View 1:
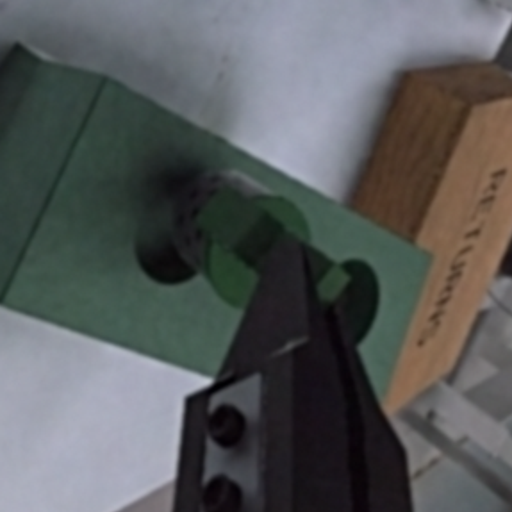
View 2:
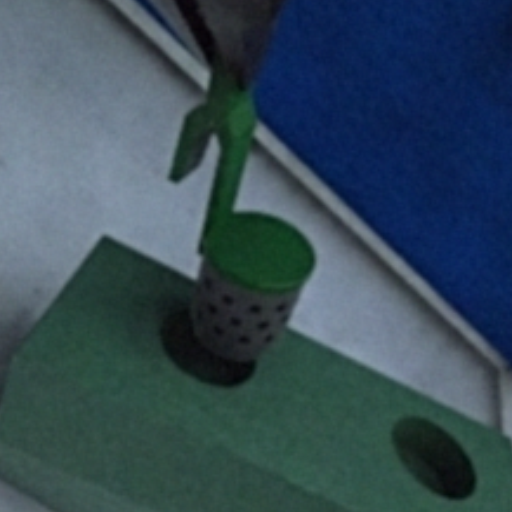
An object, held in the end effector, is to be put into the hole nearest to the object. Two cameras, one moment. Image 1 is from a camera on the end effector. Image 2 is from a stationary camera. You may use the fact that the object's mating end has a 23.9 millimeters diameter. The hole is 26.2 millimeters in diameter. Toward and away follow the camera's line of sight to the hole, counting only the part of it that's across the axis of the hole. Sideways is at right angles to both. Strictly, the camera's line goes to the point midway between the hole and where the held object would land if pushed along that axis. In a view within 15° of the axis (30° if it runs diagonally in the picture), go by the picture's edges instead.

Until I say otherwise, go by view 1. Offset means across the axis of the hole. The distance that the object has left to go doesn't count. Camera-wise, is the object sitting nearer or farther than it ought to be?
farther
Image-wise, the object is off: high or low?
High
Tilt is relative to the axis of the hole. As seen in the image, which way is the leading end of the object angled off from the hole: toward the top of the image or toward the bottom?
top
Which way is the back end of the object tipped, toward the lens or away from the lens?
Toward the lens
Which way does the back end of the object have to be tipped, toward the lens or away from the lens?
Away from the lens
